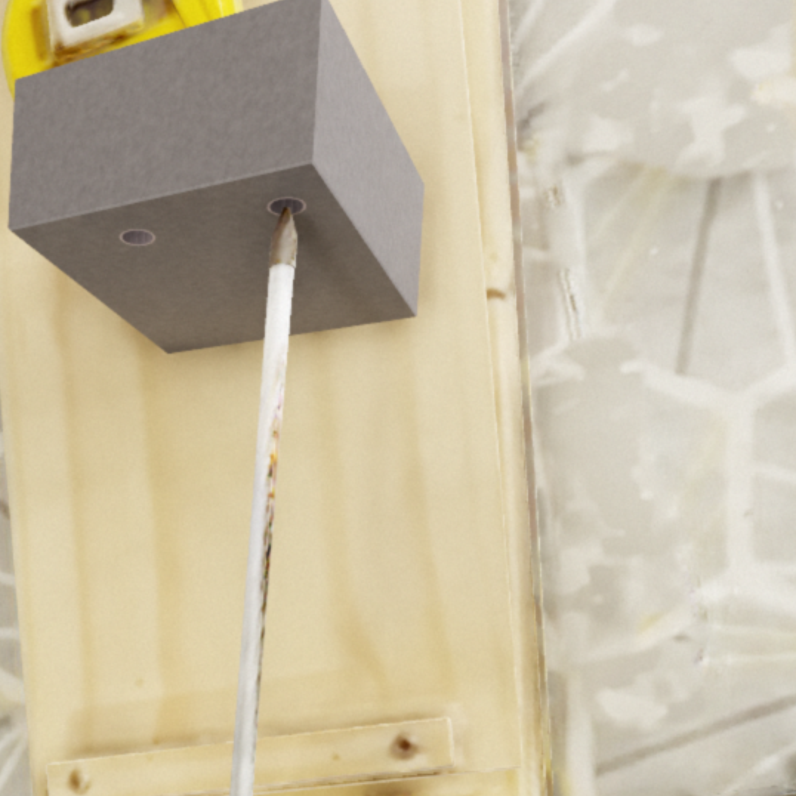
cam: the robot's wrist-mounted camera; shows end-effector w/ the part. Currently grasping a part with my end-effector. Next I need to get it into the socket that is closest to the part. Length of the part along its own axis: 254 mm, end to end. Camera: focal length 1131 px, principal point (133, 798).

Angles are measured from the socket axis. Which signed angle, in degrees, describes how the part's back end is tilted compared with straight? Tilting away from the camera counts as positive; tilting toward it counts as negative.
-3°
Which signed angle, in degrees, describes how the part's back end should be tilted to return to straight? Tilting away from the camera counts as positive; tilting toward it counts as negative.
+3°
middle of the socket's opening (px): (286, 206)
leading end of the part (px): (286, 208)
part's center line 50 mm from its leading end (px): (273, 449)
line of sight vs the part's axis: 61 deg
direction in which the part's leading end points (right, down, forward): [0.05, -1.00, 0.03]
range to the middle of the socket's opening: 26.4 cm
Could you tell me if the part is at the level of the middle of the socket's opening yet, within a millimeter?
yes
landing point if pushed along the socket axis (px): (286, 205)
